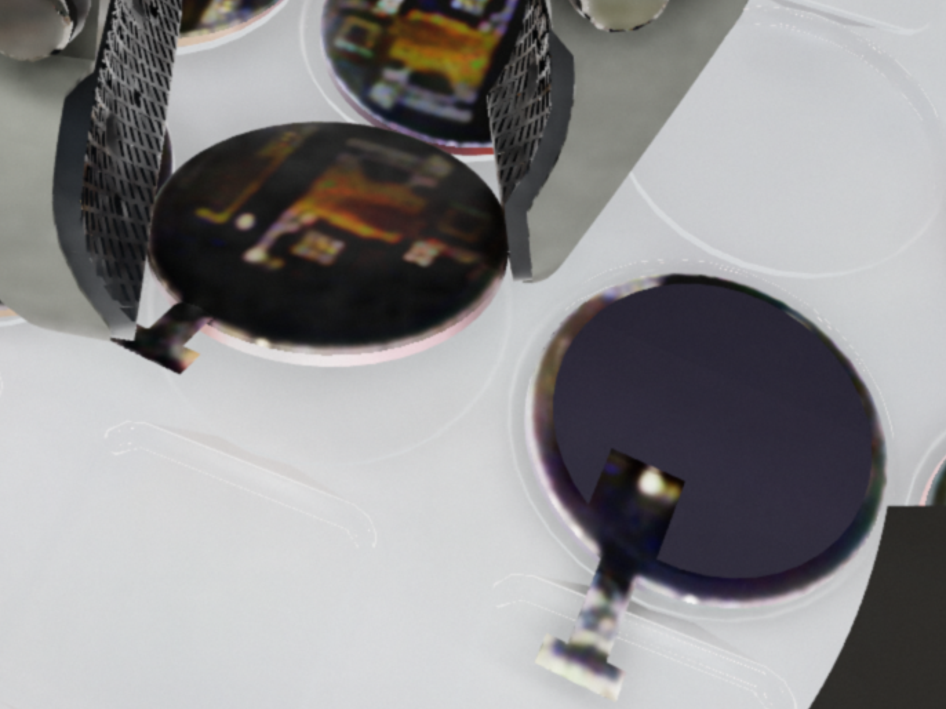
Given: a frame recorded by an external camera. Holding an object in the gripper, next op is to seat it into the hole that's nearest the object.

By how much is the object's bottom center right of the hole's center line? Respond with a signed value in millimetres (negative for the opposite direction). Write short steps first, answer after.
Bottom at (328, 240), hole at (328, 296)
Gap along the axis ≈ 9.1 mm
Pushed straight in, it lands at (328, 277)
Its miss has a component of 0.7 px left
Scale that way ≈ 7.44 px/mm
Offset = 0.7 / 7.44 = 0.1 mm
Answer: -0.1
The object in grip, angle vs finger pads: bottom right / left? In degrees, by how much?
1° left
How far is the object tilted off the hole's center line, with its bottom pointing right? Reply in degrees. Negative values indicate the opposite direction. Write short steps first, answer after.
Bottom at (328, 240)
10 mm back along its center line: (330, 177)
If it were straight, that would be at (328, 195)
The difference has a component of 1.3 px right
At about 8.29 px/mm, that's 1.3 / 8.29 = 0.2 mm
Its back end leans asin(0.2 / 10) = 1° that way, so its bottom points left
Answer: -1
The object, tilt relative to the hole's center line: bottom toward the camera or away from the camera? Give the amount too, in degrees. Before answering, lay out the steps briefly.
Bottom at (328, 240)
10 mm back along its center line: (330, 177)
If it were straight, that would be at (328, 195)
The difference has a component of 21.0 px away from the camera
At about 6.81 px/mm, that's 21.0 / 6.81 = 3.1 mm
Its back end leans asin(3.1 / 10) = 18° that way, so its bottom points toward the camera
Answer: 18° toward
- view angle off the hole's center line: 30°
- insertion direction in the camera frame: [-0.03, 0.47, 0.88]
